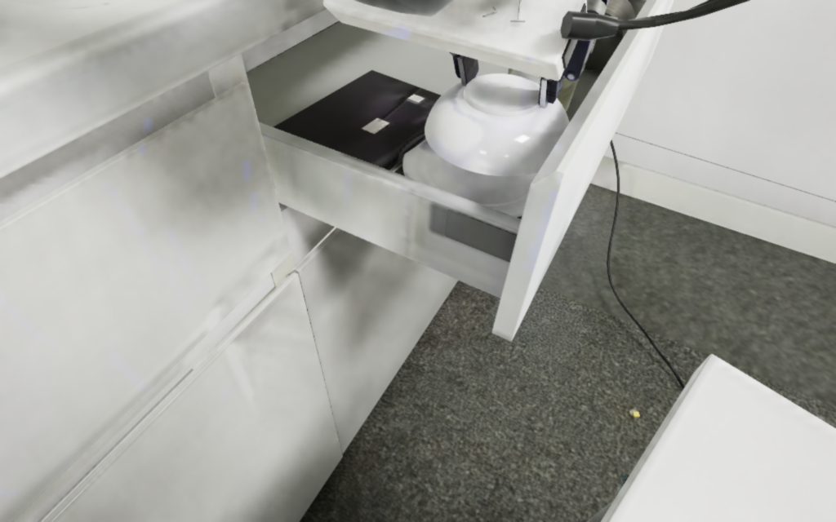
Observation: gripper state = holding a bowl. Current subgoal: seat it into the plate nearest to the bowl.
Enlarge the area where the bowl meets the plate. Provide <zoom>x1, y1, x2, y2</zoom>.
<zoom>320, 50, 630, 360</zoom>
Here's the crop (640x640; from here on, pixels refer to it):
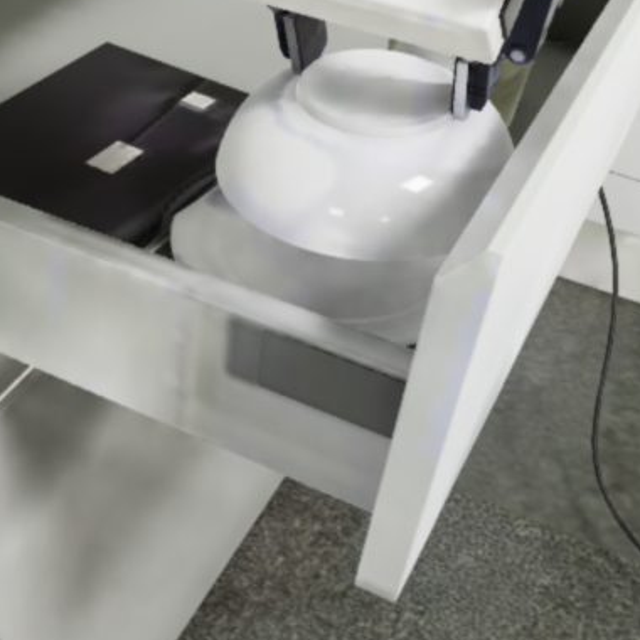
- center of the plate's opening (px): (336, 235)
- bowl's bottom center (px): (365, 168)
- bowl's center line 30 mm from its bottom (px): (375, 106)
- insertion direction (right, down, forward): [-0.02, 0.68, 0.74]
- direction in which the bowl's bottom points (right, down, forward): [-0.01, 0.67, 0.74]
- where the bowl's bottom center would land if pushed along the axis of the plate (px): (349, 262)
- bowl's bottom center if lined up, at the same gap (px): (350, 142)
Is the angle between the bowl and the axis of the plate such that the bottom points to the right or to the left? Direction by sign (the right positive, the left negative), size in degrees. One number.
+1
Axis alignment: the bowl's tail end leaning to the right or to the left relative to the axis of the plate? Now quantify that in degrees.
left, 1°
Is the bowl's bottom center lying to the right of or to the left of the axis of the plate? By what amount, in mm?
right, 9 mm
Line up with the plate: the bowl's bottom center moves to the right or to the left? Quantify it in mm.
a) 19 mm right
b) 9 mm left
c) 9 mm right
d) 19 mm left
b
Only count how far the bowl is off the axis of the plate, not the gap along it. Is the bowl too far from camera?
No
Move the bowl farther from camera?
Yes
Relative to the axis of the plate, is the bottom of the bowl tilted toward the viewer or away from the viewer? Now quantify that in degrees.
0°
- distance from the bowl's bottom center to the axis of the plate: 22 mm
